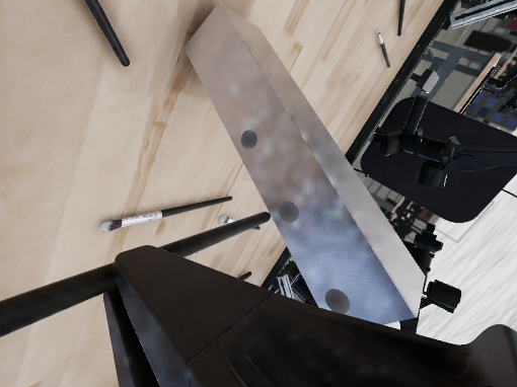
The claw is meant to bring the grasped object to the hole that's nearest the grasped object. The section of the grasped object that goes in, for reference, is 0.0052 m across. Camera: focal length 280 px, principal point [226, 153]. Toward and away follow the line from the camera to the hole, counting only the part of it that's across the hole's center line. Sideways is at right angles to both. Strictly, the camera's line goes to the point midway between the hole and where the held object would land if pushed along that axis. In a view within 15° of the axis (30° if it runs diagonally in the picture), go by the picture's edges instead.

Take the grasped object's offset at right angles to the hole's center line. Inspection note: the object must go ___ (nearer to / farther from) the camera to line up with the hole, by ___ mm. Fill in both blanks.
Nearer to, 9 mm
